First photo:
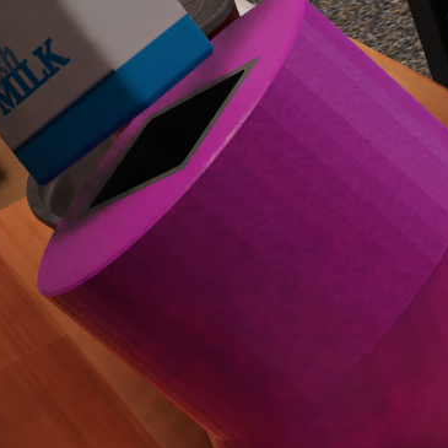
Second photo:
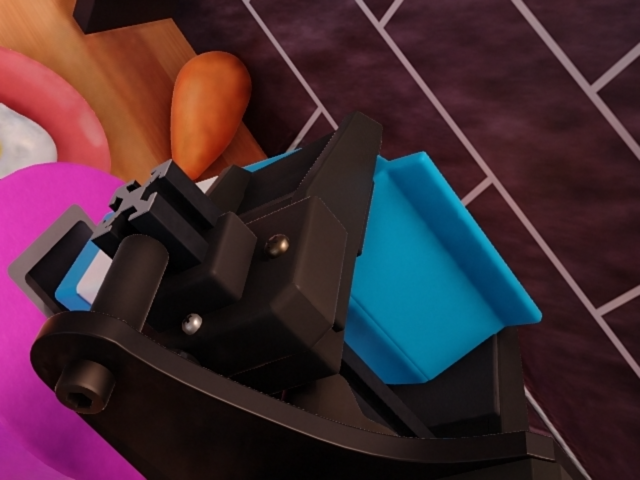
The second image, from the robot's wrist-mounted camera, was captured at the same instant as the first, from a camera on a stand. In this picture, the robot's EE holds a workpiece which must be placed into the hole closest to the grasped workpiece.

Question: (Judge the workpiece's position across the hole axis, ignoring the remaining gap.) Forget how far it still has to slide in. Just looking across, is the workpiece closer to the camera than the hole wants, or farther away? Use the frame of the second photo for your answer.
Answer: farther away
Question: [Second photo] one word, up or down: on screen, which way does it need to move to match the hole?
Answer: up
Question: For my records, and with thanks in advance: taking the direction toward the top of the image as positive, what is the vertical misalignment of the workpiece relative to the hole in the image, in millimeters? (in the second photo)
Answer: -2 mm
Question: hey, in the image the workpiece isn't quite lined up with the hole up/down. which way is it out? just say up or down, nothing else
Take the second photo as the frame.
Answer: down
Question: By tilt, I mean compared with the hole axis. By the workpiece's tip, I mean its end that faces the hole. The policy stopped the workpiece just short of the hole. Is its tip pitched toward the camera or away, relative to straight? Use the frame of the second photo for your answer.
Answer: Its tip is pitched away from the camera.
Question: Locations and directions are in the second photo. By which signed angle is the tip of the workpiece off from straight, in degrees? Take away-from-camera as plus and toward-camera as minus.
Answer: +12°
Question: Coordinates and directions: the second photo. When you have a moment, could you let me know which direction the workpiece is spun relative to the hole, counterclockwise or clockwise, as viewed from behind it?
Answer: Counterclockwise
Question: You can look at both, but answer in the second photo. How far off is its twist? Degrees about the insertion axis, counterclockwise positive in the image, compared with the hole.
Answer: +13
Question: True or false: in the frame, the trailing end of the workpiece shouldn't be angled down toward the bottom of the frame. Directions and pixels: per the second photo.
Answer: True
